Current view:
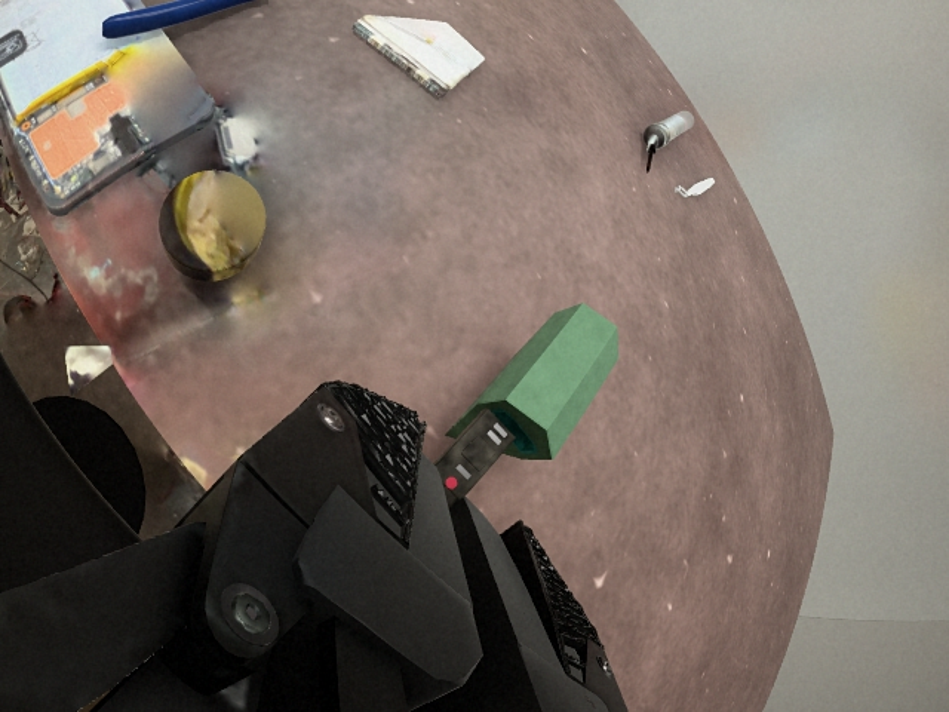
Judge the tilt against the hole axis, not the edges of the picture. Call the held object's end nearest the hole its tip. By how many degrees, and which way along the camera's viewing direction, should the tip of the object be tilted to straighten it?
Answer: 7.4° away from the camera
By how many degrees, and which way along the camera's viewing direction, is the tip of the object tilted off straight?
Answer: 7.4° toward the camera
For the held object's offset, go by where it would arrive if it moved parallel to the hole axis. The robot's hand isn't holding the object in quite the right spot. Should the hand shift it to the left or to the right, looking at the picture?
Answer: It should shift it to the right.
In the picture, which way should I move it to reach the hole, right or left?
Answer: right
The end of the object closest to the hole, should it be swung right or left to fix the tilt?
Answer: It should be swung left.
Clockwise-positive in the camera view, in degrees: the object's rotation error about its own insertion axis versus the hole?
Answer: -8.8°
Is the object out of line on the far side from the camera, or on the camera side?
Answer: On the camera side, 2 mm.
